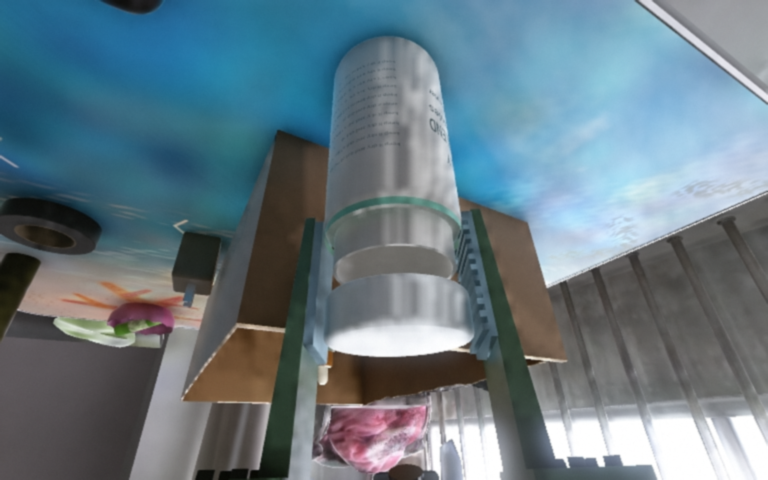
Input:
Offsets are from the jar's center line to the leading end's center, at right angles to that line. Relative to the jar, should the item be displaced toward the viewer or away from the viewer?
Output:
Toward the viewer
